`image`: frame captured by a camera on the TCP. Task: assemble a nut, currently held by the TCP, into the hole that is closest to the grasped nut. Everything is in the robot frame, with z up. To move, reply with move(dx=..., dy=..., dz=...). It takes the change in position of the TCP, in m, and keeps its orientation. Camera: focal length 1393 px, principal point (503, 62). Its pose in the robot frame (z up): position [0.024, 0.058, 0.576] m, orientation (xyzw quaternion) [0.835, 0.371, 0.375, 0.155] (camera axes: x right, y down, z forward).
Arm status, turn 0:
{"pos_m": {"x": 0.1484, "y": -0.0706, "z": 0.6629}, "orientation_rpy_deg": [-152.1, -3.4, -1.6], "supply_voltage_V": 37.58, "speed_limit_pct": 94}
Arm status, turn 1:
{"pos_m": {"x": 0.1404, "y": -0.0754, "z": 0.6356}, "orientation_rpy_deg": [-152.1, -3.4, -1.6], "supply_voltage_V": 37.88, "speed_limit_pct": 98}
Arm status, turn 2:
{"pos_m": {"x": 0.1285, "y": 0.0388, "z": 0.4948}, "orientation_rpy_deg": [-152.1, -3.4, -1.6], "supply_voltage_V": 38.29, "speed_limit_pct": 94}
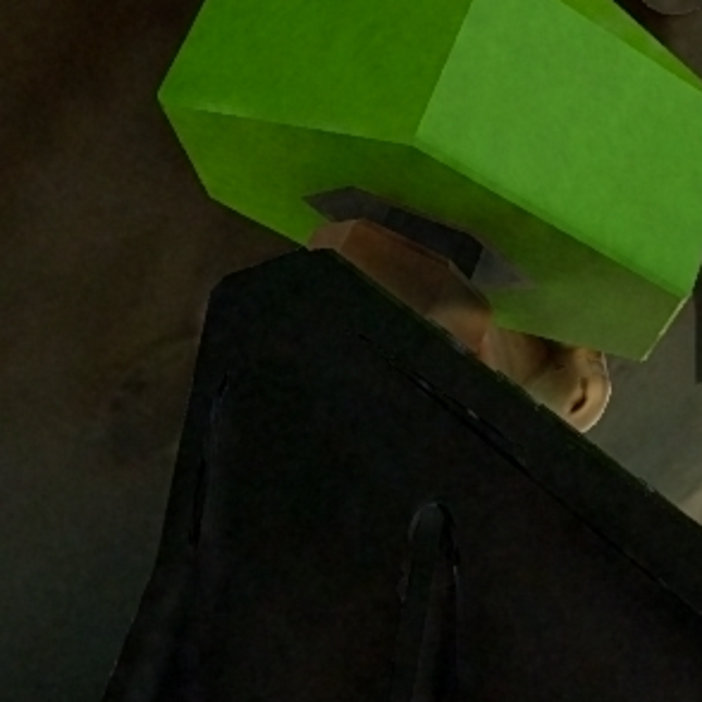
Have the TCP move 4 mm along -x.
move(dx=-0.0040, dy=0.0000, dz=0.0000)
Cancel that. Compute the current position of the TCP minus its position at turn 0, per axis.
{"x": -0.0199, "y": 0.1094, "z": -0.1681}
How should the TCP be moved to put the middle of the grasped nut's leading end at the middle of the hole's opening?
move(dx=0.0016, dy=0.0016, dz=-0.0022)
